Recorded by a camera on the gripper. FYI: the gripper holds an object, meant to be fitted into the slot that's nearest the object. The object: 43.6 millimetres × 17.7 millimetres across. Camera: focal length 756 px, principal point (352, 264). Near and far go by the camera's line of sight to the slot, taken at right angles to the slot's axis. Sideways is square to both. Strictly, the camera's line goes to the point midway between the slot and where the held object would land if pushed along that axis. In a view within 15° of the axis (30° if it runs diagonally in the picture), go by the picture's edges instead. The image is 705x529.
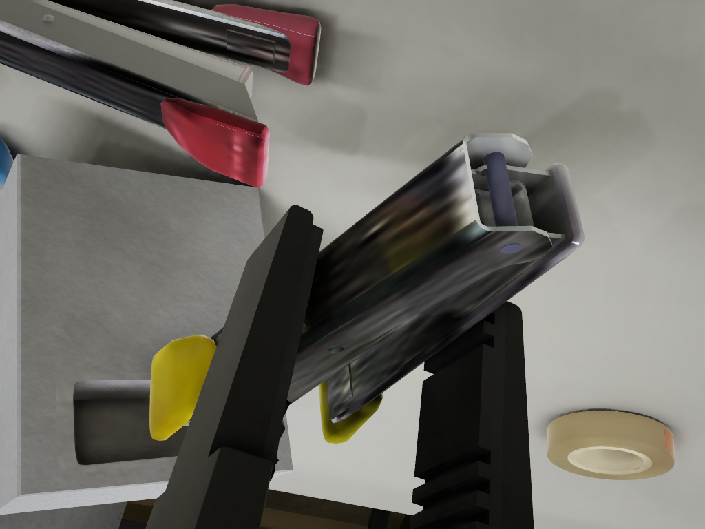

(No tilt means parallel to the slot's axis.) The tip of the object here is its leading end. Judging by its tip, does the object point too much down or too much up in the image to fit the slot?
down
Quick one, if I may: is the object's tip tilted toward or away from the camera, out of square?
Away
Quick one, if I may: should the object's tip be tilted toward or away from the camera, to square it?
Toward
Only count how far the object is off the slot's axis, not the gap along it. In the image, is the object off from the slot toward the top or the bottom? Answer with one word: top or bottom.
bottom
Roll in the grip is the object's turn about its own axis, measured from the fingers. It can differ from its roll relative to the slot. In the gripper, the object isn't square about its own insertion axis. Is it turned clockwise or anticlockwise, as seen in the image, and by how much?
anticlockwise, 16°
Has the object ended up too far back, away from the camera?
Yes
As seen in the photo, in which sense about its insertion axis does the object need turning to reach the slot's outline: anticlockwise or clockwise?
anticlockwise
